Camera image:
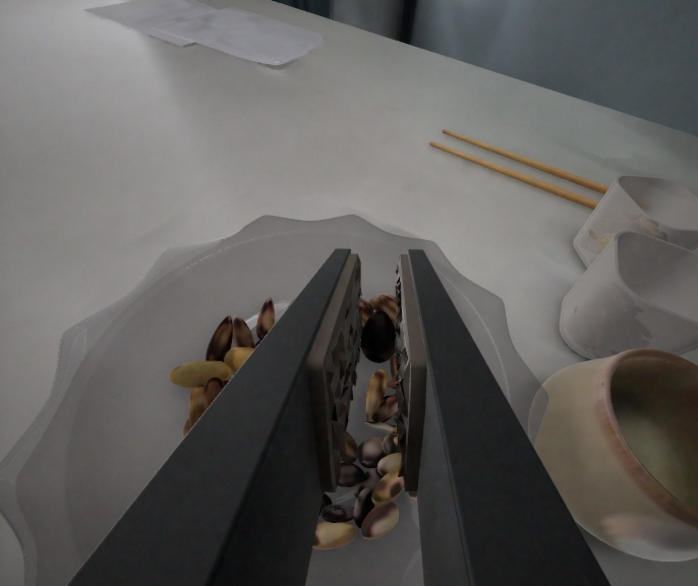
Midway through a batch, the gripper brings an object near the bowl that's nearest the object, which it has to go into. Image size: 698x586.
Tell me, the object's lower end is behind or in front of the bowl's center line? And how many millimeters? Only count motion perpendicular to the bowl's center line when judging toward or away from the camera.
in front, 7.3 mm

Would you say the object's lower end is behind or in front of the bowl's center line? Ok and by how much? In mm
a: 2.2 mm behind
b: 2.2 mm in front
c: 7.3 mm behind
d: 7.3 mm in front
d

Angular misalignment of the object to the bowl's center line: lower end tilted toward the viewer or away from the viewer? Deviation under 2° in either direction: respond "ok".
away

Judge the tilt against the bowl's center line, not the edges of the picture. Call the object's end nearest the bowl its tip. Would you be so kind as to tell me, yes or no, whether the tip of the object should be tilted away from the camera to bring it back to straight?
No

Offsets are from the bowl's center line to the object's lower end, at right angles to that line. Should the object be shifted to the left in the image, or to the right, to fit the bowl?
It should be shifted to the left.

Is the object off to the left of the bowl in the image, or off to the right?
It's off to the right.
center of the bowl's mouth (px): (316, 364)
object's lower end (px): (379, 336)
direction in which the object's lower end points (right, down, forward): [-0.07, 0.23, 0.97]

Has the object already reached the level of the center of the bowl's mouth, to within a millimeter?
no
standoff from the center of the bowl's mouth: 35.4 mm
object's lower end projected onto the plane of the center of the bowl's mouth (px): (369, 382)
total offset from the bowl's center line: 21.4 mm
